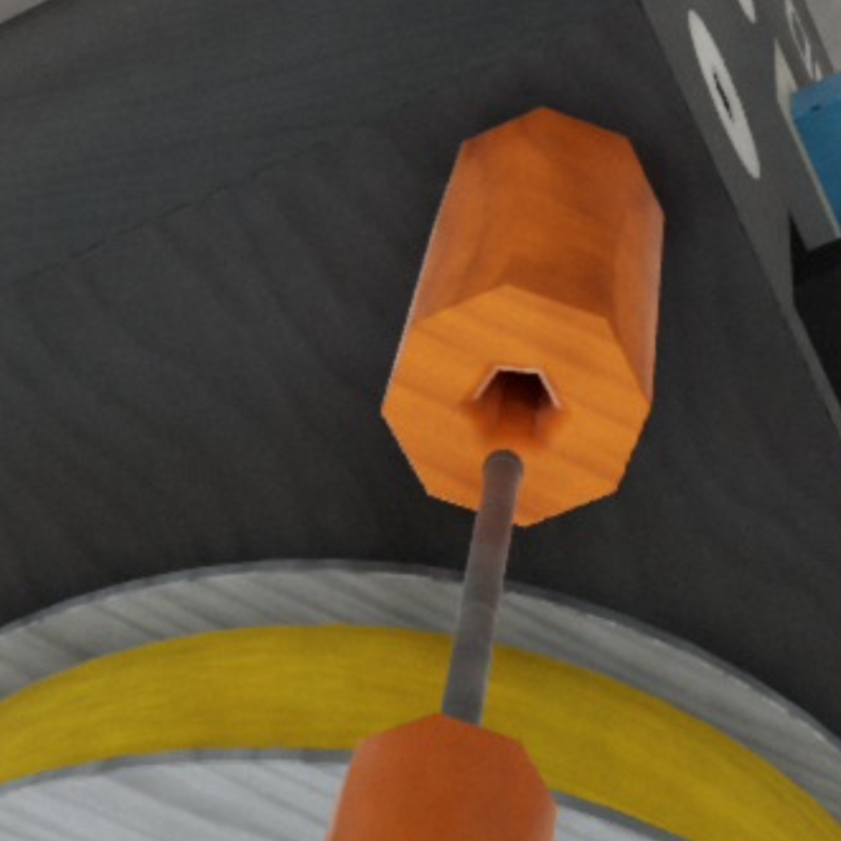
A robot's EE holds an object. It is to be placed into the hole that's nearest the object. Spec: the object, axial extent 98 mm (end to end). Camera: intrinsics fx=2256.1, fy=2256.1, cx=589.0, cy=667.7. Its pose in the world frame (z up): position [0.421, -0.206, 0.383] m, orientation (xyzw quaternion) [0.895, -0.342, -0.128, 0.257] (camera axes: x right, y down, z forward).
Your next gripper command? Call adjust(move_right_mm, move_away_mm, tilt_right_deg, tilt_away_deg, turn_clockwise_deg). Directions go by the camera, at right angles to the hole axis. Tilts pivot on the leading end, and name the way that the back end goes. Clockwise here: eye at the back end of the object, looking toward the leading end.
adjust(0.1, -1.5, 0, 0, 0)

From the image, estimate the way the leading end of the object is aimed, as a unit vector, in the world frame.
[0.00, 0.00, -1.00]

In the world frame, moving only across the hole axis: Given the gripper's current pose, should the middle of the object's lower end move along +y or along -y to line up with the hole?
+y

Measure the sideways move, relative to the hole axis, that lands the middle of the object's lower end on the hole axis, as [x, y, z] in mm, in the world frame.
[1.3, 0.9, 0.0]

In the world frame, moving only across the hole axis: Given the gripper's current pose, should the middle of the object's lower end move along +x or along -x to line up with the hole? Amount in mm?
+x, 1.3 mm

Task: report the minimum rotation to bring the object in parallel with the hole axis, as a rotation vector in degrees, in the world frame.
[0, 0, 0]
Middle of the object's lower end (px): (504, 460)
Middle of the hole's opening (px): (514, 409)
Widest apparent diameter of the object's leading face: 41 px
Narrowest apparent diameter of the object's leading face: 36 px
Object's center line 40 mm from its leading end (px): (457, 728)
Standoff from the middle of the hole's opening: 6.6 mm
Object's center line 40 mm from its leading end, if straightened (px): (457, 727)
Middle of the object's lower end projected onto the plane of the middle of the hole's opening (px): (511, 424)
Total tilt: 0°
